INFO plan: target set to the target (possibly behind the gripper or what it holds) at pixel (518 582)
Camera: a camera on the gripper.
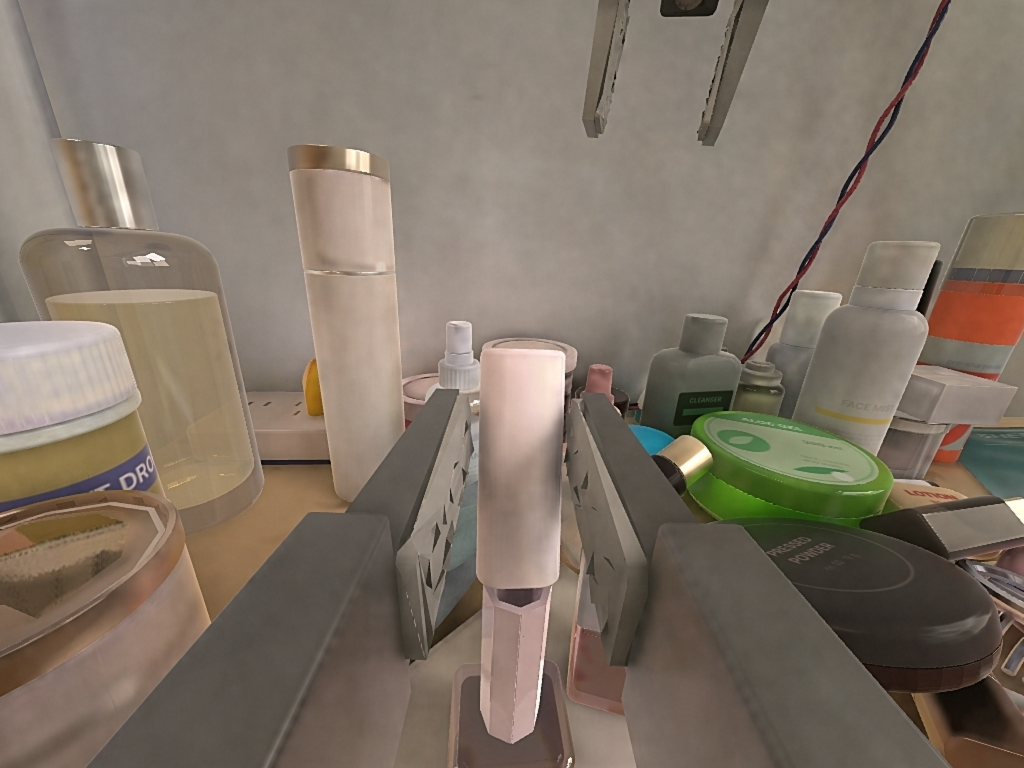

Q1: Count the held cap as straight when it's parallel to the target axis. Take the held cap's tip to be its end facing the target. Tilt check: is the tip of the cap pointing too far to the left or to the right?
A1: right
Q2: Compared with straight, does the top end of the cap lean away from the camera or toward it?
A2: away
